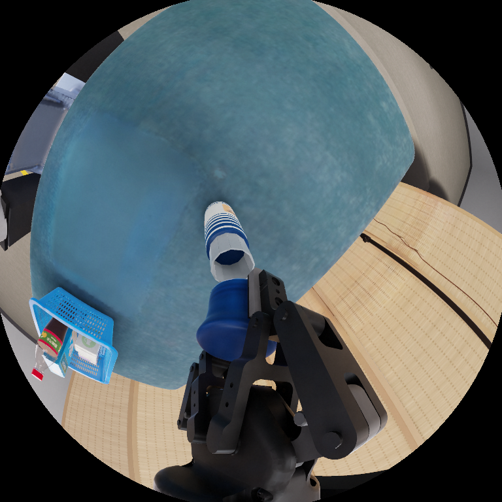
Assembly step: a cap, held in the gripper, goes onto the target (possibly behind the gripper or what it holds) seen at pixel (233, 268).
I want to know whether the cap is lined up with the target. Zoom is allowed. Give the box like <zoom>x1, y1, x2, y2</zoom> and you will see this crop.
<zoom>150, 210, 330, 390</zoom>
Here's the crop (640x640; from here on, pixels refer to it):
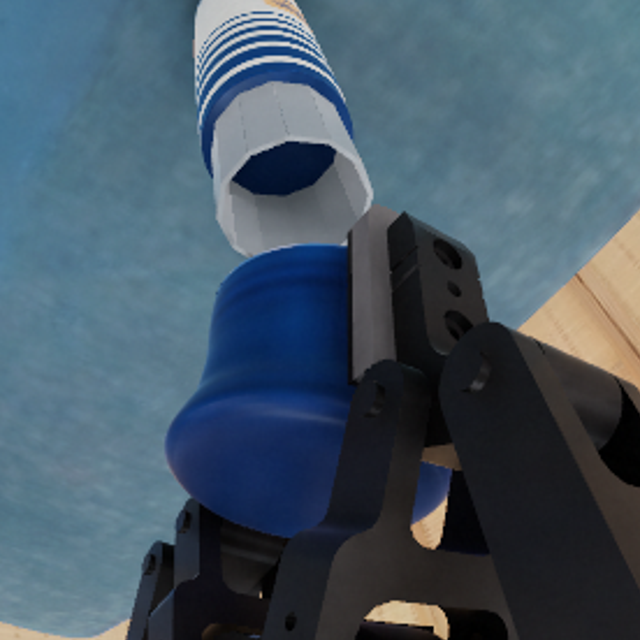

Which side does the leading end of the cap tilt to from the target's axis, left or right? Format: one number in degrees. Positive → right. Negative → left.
+16.4

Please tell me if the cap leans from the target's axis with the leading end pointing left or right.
right

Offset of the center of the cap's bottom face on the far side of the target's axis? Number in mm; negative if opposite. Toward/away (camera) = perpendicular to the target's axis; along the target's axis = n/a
+4

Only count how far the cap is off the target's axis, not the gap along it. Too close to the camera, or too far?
Too far.

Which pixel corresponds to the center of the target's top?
[295, 206]

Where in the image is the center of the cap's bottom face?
[324, 329]

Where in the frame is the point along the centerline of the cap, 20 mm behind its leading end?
[315, 407]

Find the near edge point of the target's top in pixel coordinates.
[277, 138]

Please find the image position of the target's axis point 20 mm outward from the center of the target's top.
[309, 253]

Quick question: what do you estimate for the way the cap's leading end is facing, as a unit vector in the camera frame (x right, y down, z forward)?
[0.04, -0.52, 0.86]

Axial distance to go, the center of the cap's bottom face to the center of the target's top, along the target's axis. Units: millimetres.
41 mm

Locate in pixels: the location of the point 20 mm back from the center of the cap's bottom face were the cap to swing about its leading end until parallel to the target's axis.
[346, 402]

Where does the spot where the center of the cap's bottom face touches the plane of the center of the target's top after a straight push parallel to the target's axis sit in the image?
[294, 219]
